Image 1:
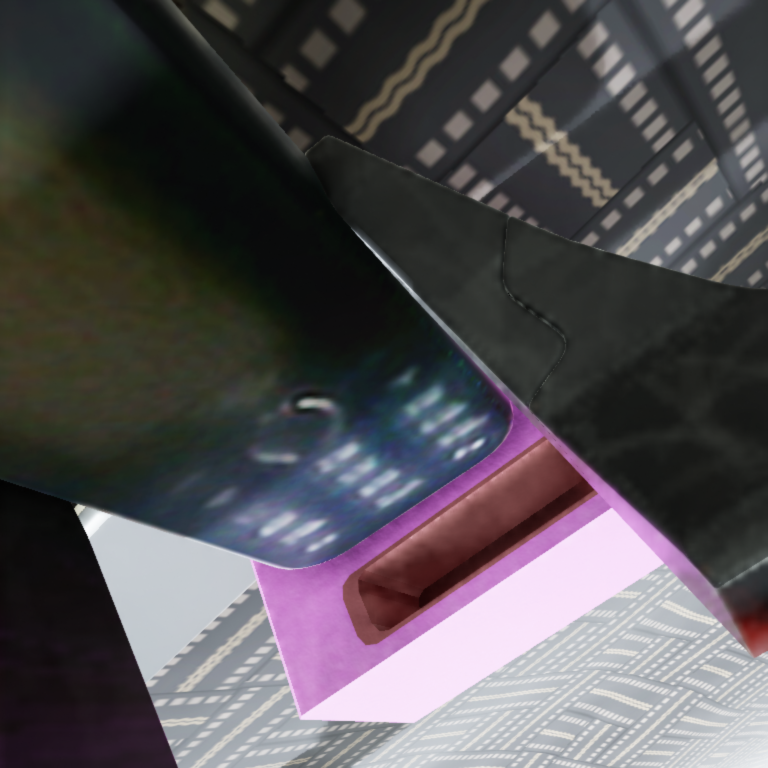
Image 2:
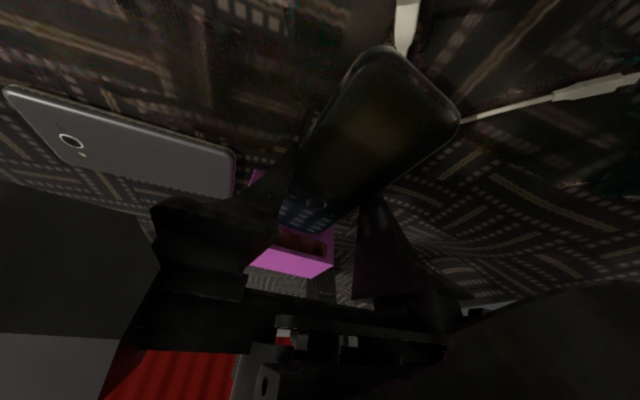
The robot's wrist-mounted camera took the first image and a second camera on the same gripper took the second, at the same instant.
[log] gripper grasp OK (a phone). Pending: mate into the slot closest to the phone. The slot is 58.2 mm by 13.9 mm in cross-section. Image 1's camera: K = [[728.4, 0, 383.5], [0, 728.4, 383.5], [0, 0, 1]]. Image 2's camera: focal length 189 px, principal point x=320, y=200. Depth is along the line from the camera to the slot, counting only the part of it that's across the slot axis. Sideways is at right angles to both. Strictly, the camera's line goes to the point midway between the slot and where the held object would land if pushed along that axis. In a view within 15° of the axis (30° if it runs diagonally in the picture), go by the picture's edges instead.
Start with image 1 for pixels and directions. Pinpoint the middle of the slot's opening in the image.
x=477, y=528

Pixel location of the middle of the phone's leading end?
x=405, y=485

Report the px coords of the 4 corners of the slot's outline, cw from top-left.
x=353, y=577, x=580, y=415, x=621, y=471, x=377, y=637

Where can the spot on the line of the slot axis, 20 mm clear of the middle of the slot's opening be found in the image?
x=429, y=503

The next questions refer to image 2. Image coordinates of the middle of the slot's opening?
x=294, y=241

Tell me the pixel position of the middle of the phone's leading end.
x=290, y=222

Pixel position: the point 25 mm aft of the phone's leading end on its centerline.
x=302, y=209

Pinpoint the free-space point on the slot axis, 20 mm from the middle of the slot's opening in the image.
x=303, y=232

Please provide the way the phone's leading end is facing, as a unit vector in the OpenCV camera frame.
[-0.52, 0.50, 0.69]

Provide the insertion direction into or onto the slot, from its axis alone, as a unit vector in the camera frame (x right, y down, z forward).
[-0.47, 0.54, 0.70]

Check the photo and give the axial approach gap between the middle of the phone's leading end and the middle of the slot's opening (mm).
3.7 mm

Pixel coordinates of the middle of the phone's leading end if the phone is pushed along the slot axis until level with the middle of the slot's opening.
x=288, y=224

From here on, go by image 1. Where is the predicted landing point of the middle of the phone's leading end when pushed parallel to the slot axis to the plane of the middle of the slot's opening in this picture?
x=414, y=490

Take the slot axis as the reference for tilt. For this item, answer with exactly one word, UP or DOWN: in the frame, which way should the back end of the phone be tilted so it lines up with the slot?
DOWN

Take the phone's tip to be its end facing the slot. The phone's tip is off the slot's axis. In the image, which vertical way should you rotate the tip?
Up

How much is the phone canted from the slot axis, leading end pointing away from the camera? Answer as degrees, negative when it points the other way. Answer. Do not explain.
+3

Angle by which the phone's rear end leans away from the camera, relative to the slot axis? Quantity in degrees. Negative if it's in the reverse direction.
-3

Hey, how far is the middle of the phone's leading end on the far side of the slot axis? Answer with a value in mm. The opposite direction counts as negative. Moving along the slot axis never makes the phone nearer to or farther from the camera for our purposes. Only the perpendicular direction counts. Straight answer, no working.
+17.4

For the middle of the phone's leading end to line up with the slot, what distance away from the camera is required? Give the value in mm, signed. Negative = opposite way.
-17.4

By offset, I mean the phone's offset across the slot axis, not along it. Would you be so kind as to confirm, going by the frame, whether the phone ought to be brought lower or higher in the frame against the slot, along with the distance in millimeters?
Lower, 0.9 mm

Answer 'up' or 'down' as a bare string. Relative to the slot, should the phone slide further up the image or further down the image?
down

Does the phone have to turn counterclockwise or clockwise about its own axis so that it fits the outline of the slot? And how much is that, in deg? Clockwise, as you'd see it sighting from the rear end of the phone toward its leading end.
Counterclockwise, 1°
